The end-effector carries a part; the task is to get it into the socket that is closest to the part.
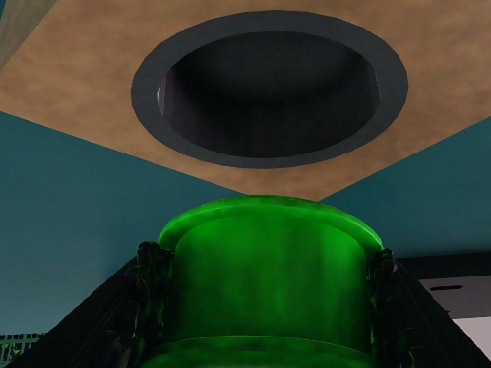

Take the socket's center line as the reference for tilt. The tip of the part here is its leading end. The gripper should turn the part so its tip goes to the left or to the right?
So the tip goes to the left.
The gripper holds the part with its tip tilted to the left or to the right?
The tip is tilted to the right.
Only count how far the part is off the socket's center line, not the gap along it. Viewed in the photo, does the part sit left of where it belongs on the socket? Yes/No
Yes
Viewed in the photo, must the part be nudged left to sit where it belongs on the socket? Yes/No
No
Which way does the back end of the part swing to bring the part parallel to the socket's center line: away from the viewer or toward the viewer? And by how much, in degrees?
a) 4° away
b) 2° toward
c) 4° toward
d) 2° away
a
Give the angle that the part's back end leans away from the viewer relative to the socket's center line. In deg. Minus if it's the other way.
-4
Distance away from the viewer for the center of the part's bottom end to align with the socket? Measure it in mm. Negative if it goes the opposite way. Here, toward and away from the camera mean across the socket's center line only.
-9.4
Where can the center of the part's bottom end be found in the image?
[271, 242]
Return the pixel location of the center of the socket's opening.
[270, 104]
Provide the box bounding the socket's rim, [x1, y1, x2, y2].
[158, 30, 381, 158]
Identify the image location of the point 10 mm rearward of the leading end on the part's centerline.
[268, 307]
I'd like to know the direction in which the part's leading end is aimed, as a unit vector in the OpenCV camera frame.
[0.04, -0.77, 0.64]
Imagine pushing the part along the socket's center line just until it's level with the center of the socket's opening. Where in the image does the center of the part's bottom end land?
[266, 134]
